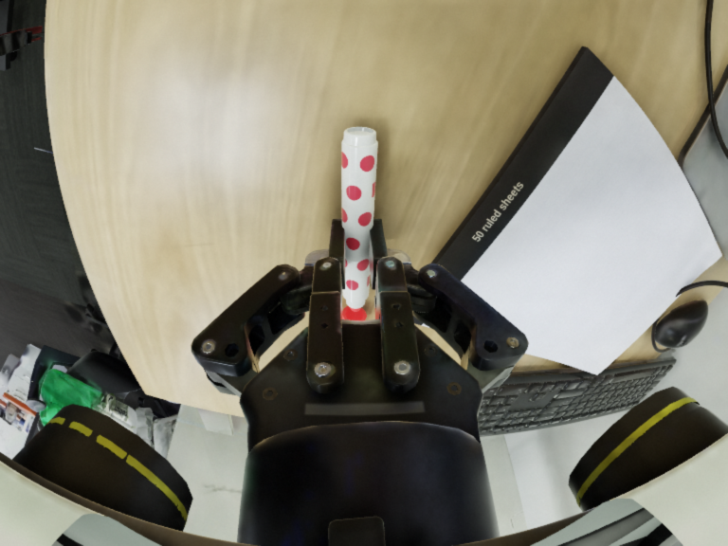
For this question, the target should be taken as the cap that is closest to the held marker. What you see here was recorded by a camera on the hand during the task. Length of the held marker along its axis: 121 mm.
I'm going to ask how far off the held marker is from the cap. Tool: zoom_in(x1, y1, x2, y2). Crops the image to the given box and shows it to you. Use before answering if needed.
zoom_in(300, 270, 400, 370)
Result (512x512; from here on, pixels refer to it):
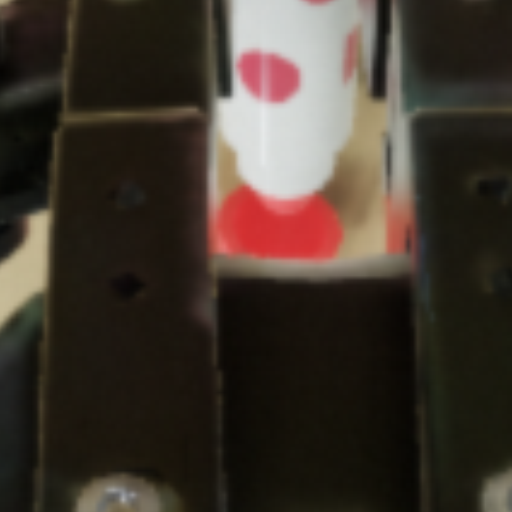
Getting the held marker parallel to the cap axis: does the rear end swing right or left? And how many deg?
Right, 9°
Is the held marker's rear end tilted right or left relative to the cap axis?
Left
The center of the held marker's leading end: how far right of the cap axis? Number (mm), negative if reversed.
0
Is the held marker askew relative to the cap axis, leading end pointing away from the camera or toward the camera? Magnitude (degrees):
Away, 2°
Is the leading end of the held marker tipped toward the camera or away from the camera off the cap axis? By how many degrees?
Away, 2°
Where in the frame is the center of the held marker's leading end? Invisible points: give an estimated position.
(284, 201)
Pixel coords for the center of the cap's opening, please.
(280, 226)
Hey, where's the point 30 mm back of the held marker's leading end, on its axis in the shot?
(288, 34)
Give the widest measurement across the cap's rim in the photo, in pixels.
97 px
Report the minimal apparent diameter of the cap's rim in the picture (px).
71 px
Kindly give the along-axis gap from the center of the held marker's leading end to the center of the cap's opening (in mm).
8 mm
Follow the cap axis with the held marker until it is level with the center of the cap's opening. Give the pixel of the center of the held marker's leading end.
(274, 241)
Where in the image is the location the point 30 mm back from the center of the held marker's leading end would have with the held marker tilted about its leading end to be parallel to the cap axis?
(326, 36)
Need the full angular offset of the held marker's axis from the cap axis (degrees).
9°
